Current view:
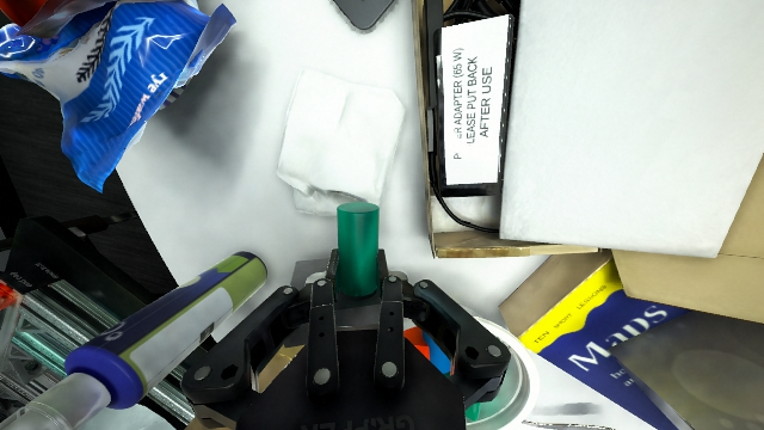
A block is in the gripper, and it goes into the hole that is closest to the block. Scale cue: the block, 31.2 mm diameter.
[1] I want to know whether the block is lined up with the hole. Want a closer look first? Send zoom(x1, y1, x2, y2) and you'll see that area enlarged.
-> zoom(280, 170, 450, 340)
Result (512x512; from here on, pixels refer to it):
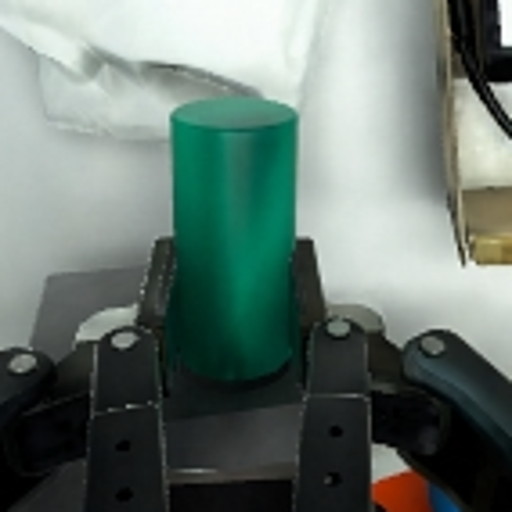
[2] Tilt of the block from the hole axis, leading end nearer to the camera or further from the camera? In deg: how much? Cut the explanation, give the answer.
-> 0 deg
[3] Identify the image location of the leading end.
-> (236, 346)
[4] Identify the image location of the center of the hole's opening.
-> (235, 354)
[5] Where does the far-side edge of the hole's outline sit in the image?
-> (235, 321)
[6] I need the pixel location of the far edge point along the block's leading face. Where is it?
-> (235, 315)
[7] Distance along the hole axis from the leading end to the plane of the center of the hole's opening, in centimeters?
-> 0.2 cm
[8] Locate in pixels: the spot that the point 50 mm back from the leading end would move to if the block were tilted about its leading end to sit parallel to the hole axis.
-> (233, 174)
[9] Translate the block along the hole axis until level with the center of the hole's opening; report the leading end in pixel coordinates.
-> (236, 354)
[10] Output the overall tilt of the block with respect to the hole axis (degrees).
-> 0 deg
